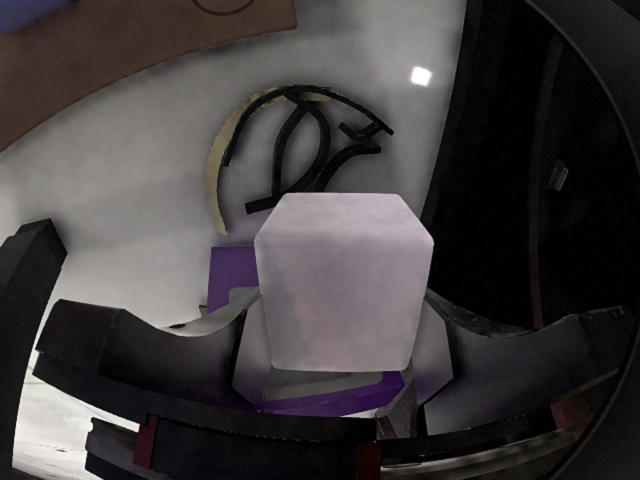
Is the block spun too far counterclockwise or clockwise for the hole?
Clockwise
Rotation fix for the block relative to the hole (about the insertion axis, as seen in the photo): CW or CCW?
CCW
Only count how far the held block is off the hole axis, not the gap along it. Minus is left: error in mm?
23.8 mm
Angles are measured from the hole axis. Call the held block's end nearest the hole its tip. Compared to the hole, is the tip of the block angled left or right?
Right.
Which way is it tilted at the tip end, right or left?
right
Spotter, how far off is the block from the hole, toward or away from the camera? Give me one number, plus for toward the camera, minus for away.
+2.3 mm
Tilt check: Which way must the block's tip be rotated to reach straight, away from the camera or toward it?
The tip must be rotated 13° away from the camera.
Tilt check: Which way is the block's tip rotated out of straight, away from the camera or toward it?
The tip is rotated 13° toward the camera.
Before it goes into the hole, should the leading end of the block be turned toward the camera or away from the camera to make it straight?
away
